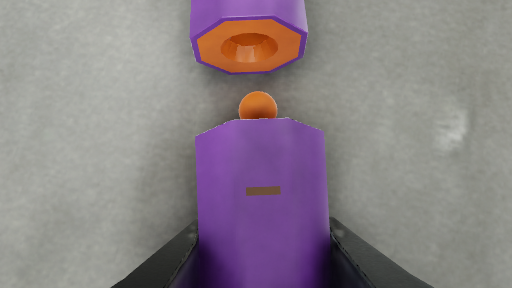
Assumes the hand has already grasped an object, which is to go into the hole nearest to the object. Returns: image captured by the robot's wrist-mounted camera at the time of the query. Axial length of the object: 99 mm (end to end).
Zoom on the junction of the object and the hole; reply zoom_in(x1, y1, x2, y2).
zoom_in(80, 0, 330, 250)
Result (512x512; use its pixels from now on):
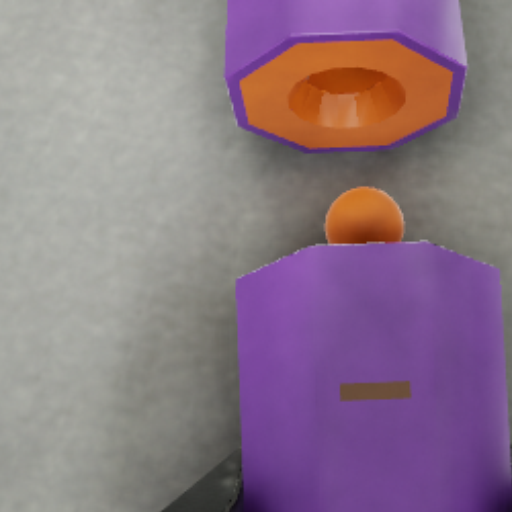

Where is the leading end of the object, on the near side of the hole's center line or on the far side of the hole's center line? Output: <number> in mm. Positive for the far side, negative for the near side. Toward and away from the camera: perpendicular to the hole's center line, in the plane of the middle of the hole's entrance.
-0.7
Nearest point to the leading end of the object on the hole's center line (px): (351, 193)
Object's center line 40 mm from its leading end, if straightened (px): (377, 478)

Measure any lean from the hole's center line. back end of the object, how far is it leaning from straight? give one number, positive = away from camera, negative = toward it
-2°

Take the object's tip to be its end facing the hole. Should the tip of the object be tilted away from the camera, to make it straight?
No
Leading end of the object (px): (362, 191)
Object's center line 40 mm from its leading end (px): (376, 476)
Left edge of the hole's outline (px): (289, 101)

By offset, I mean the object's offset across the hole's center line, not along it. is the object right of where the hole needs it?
yes

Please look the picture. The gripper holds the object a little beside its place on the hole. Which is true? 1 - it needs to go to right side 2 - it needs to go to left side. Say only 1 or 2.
2
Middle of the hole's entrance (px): (347, 98)
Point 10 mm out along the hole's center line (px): (349, 160)
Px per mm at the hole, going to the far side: 3.4
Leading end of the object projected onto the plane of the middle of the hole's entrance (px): (358, 95)
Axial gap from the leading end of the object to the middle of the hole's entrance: 15.2 mm
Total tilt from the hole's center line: 2 degrees
